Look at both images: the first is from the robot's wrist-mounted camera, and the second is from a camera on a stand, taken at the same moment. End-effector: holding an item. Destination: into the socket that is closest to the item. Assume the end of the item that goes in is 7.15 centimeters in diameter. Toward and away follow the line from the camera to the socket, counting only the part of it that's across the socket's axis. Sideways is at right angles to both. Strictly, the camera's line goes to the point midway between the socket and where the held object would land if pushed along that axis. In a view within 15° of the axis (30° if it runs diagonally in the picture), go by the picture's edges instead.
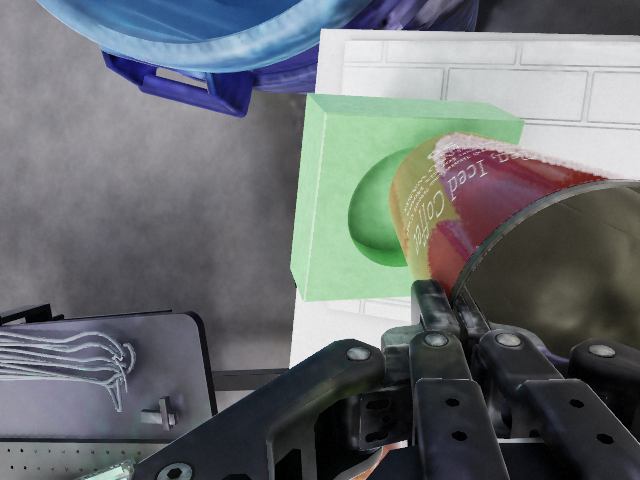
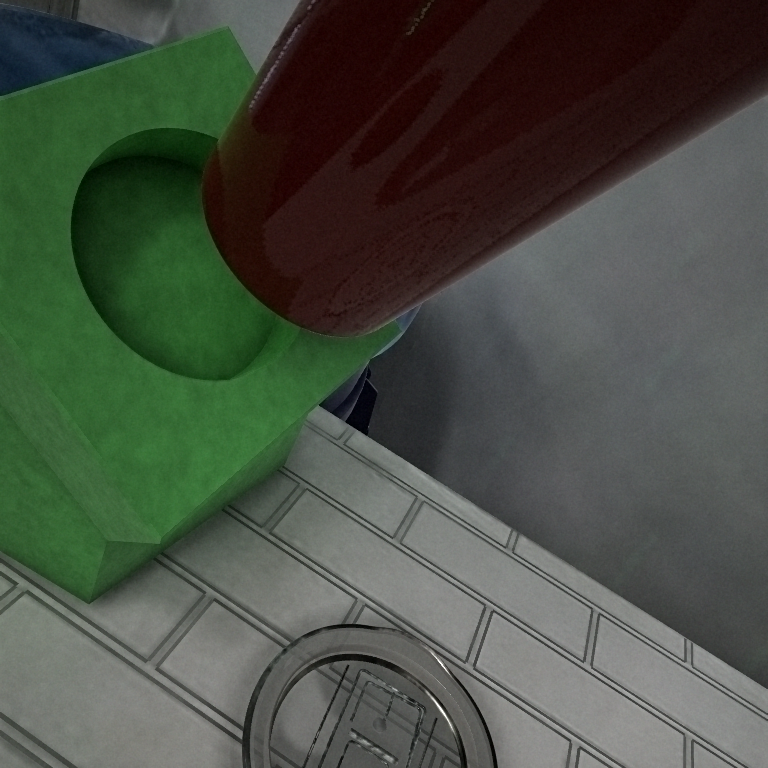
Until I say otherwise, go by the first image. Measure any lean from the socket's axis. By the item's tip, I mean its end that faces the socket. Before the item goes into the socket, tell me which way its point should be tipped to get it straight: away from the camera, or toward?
Toward
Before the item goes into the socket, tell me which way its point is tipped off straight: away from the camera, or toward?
Away
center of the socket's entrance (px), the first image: (411, 210)
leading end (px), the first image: (452, 196)
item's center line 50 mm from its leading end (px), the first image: (485, 227)
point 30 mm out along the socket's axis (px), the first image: (433, 234)
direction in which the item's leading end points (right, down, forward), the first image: [-0.06, -0.34, 0.94]
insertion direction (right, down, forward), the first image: [-0.24, -0.47, 0.85]
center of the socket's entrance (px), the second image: (205, 253)
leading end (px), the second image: (309, 233)
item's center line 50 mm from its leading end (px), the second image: (420, 123)
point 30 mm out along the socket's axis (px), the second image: (257, 221)
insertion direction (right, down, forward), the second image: [-0.65, 0.15, 0.75]
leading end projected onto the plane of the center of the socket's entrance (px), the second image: (267, 256)
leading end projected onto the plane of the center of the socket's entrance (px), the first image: (433, 179)
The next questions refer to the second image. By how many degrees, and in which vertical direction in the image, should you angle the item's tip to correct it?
12° up
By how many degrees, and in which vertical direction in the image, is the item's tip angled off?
12° down
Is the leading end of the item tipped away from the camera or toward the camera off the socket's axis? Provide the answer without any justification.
toward
